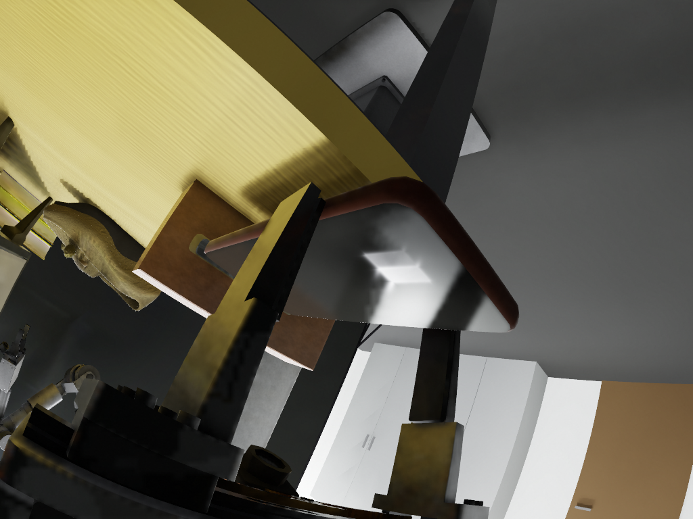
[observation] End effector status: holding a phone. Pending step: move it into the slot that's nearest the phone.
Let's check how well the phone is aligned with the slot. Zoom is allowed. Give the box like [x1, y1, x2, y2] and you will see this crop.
[130, 60, 540, 470]
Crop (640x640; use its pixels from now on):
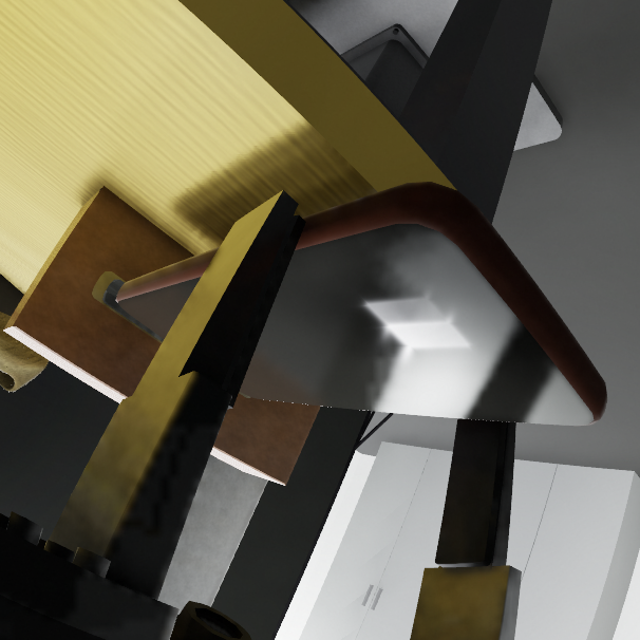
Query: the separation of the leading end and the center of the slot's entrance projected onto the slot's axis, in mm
12.9
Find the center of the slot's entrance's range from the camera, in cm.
23.7 cm
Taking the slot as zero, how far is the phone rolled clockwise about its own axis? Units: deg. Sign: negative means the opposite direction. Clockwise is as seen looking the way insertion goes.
+2
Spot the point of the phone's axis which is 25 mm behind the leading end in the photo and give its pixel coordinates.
x=215, y=343
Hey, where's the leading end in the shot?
x=187, y=344
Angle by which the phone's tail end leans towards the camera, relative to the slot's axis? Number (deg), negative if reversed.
0
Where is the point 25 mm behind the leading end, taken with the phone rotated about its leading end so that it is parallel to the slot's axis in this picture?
x=215, y=343
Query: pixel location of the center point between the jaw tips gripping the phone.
x=396, y=335
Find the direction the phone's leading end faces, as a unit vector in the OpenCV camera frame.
[-0.64, 0.07, 0.77]
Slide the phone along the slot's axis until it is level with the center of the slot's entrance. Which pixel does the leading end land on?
x=174, y=345
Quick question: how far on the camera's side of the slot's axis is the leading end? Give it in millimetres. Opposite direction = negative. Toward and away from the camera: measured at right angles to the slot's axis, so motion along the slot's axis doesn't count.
+3.3
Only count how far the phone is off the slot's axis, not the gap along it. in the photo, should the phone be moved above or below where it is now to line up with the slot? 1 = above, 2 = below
1
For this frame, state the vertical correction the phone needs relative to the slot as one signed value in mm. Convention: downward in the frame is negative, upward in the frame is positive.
+2.7 mm
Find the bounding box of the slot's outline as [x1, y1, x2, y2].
[104, 279, 250, 391]
